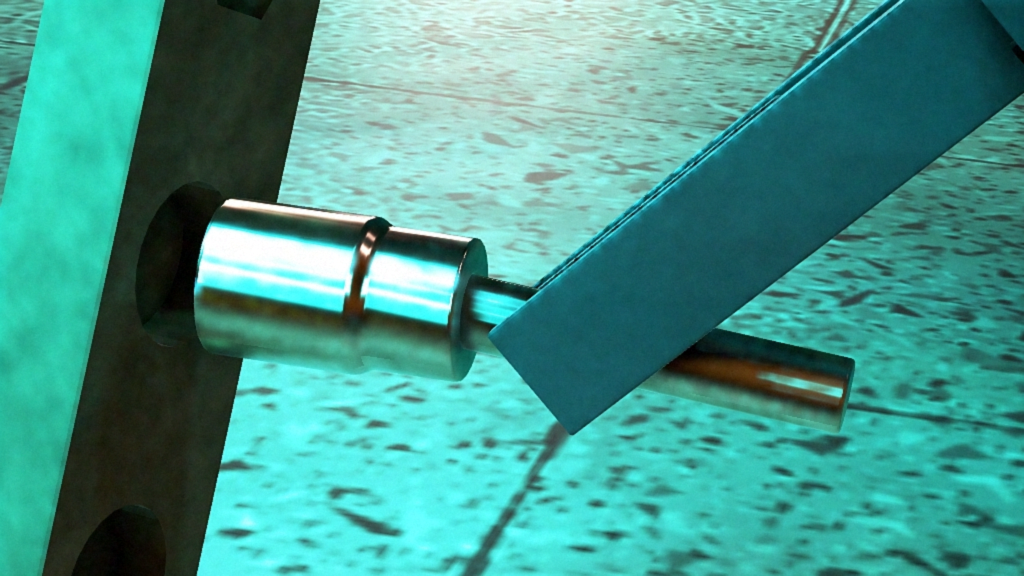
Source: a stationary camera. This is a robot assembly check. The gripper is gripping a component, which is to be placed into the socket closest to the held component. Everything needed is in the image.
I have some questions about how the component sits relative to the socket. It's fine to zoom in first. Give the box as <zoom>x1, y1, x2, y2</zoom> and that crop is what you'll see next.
<zoom>0, 0, 570, 570</zoom>
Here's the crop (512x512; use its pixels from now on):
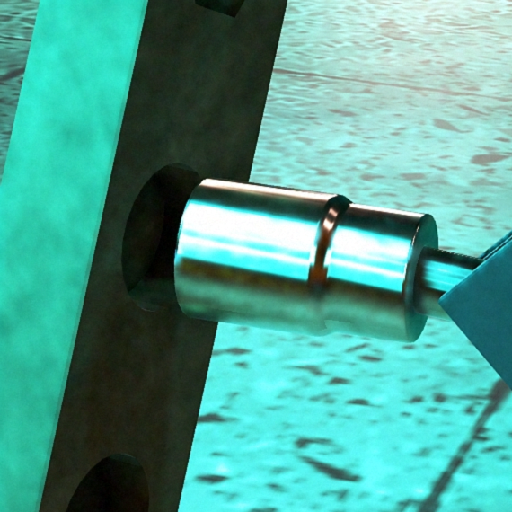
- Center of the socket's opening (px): (166, 237)
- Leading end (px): (199, 246)
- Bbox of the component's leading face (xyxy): [172, 176, 223, 317]
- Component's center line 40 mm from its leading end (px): (410, 277)
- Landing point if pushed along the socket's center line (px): (149, 235)
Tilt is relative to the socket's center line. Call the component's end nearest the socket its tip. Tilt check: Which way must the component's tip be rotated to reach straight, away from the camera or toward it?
The tip must be rotated 13° away from the camera.
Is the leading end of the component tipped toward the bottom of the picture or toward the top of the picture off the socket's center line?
Down
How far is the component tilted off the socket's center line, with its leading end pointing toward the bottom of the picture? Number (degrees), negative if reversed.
5
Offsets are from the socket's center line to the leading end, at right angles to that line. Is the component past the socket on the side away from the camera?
No
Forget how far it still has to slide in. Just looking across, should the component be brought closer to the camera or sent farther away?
farther away
